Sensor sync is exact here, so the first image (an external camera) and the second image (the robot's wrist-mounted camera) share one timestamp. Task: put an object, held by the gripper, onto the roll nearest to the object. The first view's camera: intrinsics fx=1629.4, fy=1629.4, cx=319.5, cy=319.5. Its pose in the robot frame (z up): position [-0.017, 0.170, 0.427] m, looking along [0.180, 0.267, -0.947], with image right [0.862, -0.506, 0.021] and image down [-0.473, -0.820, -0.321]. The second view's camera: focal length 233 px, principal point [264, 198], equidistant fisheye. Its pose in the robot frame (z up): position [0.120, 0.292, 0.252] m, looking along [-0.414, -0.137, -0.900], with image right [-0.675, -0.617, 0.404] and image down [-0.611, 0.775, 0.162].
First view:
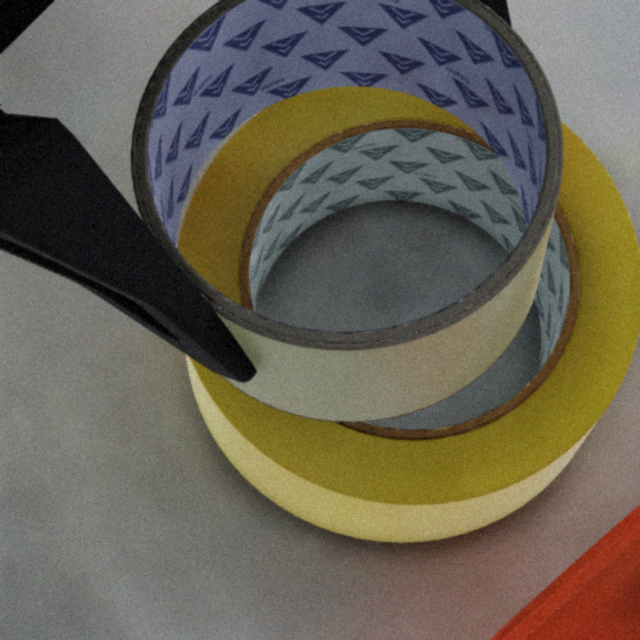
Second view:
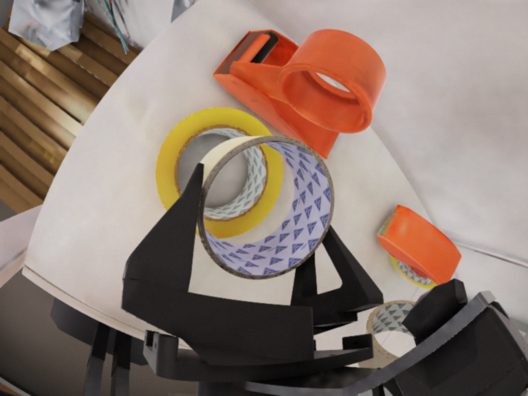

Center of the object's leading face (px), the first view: [351, 241]
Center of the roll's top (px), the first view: [409, 273]
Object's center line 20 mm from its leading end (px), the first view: [349, 201]
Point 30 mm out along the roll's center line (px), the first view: [419, 226]
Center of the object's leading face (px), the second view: [247, 195]
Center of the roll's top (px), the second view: [223, 174]
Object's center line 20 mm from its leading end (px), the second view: [257, 202]
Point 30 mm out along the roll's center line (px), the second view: [234, 176]
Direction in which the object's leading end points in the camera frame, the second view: [-0.38, -0.23, 0.89]
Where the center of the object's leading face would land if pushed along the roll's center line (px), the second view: [234, 189]
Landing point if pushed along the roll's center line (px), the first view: [345, 291]

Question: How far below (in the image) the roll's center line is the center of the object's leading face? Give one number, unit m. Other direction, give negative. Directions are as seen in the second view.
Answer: 0.0087

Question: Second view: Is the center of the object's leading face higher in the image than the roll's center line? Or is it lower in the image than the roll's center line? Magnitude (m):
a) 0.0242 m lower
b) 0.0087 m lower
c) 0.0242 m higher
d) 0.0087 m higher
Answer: b

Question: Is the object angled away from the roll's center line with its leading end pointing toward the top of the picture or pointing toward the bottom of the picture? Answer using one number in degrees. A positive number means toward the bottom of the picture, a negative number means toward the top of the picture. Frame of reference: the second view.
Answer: -4.2

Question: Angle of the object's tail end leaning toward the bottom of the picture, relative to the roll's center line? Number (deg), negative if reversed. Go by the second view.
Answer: 4.2

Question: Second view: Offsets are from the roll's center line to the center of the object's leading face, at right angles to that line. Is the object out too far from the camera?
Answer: Yes

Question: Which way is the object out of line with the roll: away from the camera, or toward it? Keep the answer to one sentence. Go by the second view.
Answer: It is out of line away from the camera.

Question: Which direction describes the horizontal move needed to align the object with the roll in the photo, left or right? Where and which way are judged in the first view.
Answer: Right
